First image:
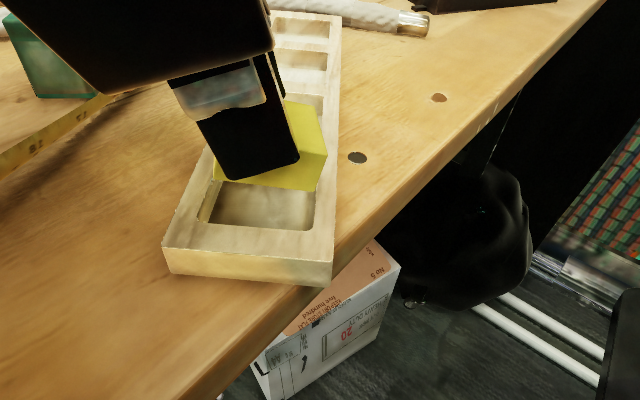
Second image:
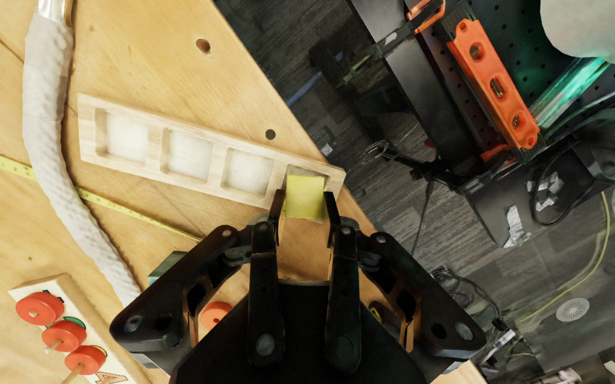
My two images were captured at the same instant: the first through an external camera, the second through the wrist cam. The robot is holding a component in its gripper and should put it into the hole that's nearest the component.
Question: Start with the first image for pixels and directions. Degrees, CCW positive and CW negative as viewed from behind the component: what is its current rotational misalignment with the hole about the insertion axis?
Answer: 13°
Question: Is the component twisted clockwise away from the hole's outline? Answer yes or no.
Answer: No
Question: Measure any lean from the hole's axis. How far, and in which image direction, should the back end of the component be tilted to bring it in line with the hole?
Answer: 14° to the left
